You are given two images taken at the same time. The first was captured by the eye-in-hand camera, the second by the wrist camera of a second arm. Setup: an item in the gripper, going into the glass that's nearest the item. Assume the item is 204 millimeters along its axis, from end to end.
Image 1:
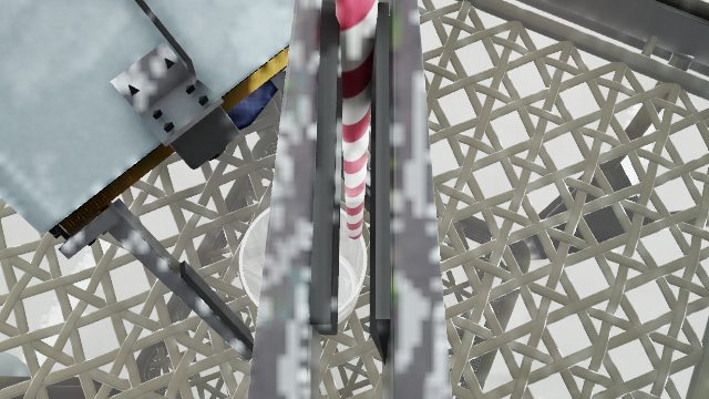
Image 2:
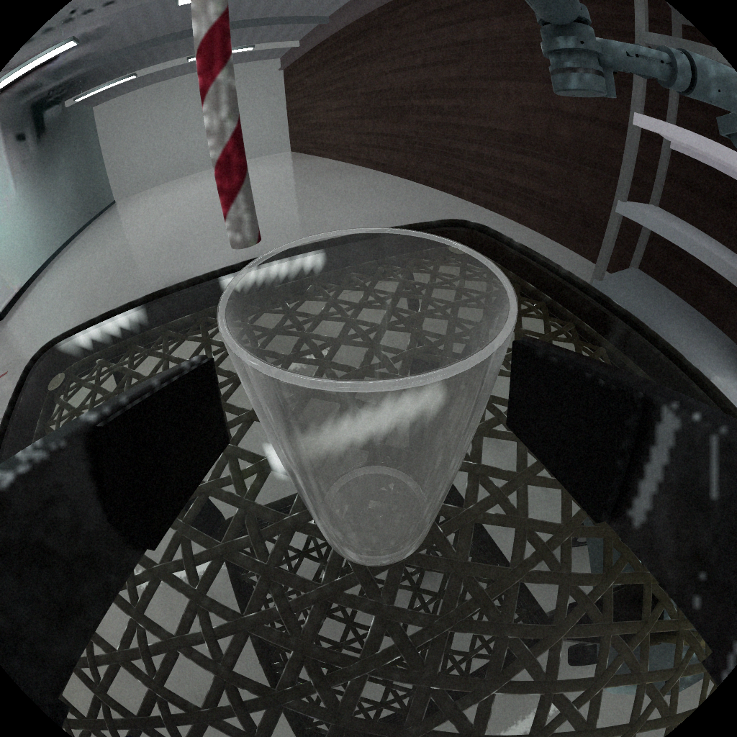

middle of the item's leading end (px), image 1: x=354, y=232
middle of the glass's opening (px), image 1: x=302, y=258
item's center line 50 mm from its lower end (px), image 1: x=354, y=201
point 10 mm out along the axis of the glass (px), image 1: x=300, y=254
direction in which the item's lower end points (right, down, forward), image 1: [0.00, 0.28, 0.96]
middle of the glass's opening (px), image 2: x=366, y=275
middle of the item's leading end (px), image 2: x=246, y=242
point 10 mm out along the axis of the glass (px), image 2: x=364, y=226
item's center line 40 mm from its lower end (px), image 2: x=213, y=54
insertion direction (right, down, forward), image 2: [0.03, 0.72, 0.69]
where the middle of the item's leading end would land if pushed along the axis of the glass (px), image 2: x=252, y=269
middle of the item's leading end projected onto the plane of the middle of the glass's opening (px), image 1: x=354, y=235
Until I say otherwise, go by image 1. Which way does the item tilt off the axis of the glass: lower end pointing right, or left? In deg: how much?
0 degrees
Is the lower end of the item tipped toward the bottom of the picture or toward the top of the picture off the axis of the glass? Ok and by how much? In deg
down, 1 degree
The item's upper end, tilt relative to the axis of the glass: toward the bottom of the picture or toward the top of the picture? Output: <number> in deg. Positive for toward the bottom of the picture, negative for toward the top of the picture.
-1
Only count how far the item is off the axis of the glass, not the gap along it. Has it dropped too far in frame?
No
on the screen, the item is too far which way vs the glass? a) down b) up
b
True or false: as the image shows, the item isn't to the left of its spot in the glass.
True
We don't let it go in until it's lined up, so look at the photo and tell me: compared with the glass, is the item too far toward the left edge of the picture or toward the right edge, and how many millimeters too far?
Toward the right edge, 23.2 mm
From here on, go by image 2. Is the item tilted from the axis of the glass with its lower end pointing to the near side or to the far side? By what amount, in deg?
0 degrees
